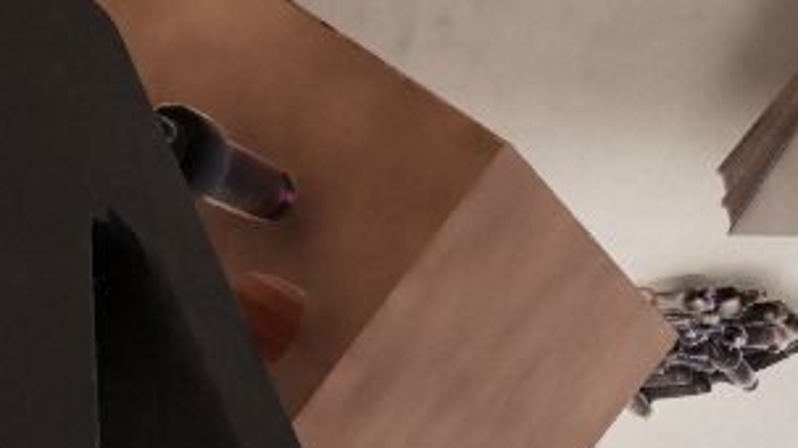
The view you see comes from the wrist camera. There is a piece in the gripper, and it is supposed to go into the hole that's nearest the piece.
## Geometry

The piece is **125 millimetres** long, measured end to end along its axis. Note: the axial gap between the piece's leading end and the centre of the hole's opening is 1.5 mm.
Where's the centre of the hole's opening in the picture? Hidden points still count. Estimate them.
(256, 318)
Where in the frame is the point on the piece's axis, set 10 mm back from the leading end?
(204, 163)
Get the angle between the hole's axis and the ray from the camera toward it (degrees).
26.4
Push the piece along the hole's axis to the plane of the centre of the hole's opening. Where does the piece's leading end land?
(284, 204)
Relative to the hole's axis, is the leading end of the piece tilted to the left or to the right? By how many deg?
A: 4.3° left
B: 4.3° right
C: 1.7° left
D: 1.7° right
B
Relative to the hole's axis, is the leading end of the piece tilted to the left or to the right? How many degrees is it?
4.3° right
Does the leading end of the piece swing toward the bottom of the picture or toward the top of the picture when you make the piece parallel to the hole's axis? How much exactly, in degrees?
3.5° down
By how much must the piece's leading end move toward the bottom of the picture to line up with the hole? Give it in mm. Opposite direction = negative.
7.5
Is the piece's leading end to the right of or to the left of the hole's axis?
right
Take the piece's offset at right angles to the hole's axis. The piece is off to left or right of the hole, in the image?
Right
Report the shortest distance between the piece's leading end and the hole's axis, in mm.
7.9
